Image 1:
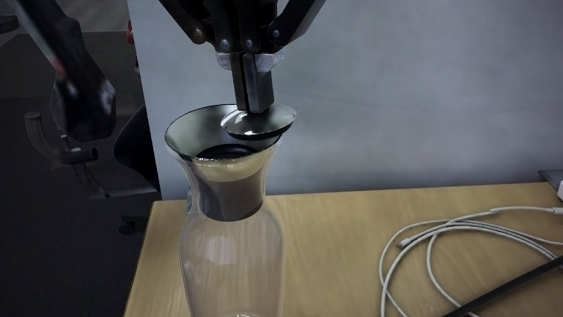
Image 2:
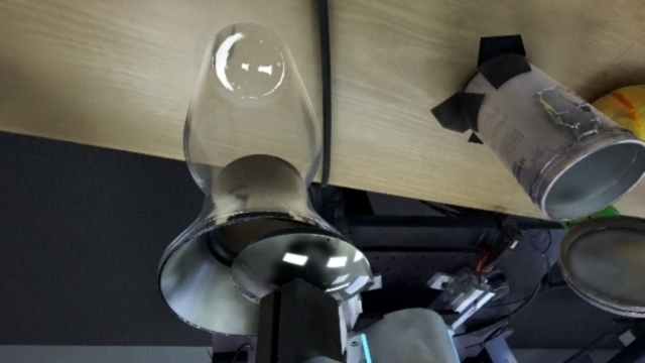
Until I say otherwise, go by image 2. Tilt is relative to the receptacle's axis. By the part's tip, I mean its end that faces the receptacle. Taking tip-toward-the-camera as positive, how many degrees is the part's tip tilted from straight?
4.4 degrees

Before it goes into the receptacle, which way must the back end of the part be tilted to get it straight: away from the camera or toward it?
The back end must be tilted 4.4° toward the camera.

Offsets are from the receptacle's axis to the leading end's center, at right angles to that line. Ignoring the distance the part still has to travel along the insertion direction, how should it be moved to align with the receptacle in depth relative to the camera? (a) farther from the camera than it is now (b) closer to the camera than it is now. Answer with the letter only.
a

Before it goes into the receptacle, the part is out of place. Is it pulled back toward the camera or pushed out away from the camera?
Pulled back

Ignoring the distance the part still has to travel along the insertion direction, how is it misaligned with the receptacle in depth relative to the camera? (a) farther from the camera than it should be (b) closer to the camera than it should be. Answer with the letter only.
b

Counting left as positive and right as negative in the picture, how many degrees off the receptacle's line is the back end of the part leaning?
6.7°

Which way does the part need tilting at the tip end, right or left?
Left

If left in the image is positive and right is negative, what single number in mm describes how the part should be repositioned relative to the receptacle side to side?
+16.7 mm

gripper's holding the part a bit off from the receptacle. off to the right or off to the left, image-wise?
to the right

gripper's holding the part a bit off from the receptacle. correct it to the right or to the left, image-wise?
to the left
